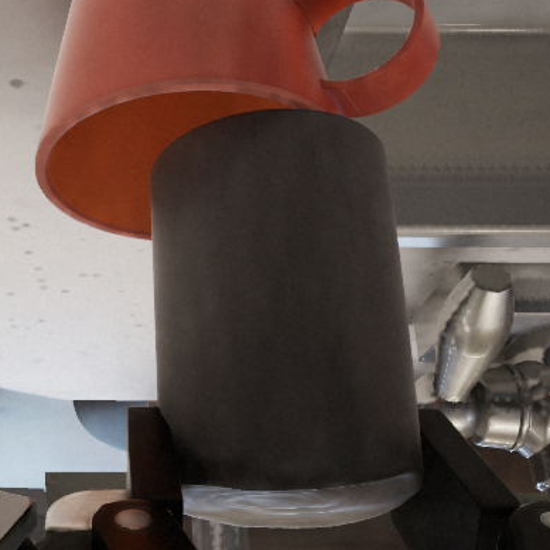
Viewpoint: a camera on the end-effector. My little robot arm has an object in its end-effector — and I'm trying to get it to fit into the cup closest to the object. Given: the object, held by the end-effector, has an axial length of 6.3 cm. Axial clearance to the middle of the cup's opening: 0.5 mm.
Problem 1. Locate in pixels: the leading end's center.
[266, 170]

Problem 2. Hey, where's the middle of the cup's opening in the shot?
[189, 175]

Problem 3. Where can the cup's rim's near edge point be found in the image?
[179, 92]

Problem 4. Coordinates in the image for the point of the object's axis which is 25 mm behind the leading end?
[276, 295]

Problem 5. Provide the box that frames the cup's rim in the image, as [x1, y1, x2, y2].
[47, 93, 336, 237]

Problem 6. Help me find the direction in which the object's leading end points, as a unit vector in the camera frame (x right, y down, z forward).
[-0.01, -0.93, 0.38]

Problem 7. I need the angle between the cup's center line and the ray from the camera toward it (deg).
60

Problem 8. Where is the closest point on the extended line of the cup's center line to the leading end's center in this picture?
[190, 177]

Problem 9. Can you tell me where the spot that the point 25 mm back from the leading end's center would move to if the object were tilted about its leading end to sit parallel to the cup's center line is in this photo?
[275, 295]

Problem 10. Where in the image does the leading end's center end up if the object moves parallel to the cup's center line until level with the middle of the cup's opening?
[265, 168]

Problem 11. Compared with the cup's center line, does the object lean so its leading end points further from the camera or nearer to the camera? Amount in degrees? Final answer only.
1 deg nearer

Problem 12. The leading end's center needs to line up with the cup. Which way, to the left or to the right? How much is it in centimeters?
1.4 cm left

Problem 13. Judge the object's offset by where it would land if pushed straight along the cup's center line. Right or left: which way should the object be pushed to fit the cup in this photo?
It should be pushed to the left.

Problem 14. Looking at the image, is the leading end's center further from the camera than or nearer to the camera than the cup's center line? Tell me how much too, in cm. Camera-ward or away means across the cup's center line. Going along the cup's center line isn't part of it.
0.0 cm

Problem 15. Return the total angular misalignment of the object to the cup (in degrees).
1
